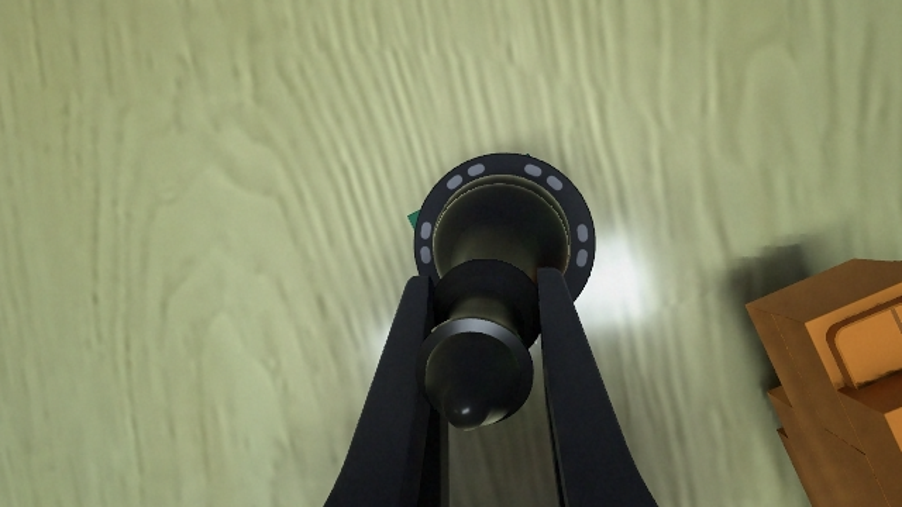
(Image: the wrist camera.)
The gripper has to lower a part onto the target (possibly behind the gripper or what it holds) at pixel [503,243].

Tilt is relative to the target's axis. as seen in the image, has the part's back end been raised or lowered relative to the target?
it's been lowered.

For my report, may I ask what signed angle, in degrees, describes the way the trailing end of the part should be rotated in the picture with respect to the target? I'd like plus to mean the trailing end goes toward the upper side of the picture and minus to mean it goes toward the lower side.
+16°

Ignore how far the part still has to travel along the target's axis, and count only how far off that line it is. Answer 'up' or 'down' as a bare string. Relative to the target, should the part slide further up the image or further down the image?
down

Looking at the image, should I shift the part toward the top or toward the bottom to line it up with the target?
Shift it toward the bottom of the image.

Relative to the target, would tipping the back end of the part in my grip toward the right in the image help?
Yes

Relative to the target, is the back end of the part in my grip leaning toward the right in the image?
No

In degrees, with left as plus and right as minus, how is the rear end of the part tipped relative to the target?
+2°
